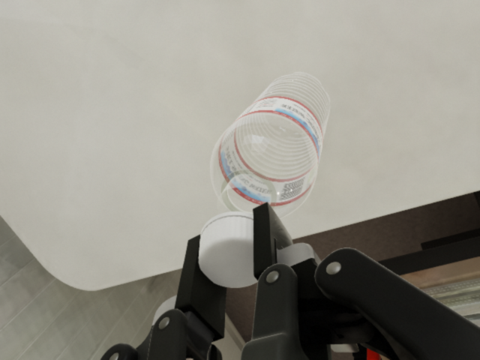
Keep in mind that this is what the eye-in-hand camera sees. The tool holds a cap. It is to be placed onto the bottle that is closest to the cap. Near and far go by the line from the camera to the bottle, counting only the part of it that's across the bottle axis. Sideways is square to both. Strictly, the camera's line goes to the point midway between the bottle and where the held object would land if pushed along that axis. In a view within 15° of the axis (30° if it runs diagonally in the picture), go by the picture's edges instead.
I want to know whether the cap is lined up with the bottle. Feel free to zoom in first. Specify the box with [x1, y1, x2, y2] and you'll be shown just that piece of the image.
[150, 130, 340, 320]
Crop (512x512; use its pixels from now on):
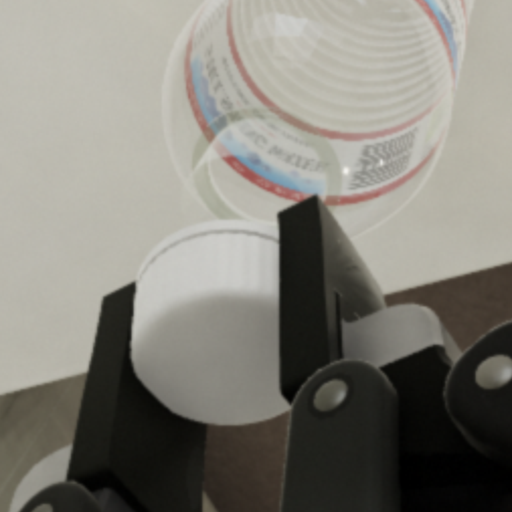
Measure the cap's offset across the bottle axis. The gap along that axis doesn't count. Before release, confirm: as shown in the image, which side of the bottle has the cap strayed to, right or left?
Right
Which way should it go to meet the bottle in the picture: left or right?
Left
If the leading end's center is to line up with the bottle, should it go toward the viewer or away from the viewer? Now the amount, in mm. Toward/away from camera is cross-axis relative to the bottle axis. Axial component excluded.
away, 5 mm
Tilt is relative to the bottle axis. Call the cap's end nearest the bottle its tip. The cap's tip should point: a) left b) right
b
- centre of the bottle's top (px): (264, 178)
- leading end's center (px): (228, 291)
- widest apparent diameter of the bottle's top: 154 px
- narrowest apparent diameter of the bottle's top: 128 px
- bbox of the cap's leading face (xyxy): [136, 219, 320, 355]
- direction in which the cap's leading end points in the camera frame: [-0.02, -0.55, 0.83]
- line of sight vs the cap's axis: 43°
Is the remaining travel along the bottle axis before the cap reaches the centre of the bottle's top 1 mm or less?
no
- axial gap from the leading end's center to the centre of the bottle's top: 40 mm
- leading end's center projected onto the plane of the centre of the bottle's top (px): (290, 167)
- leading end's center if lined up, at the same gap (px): (197, 301)
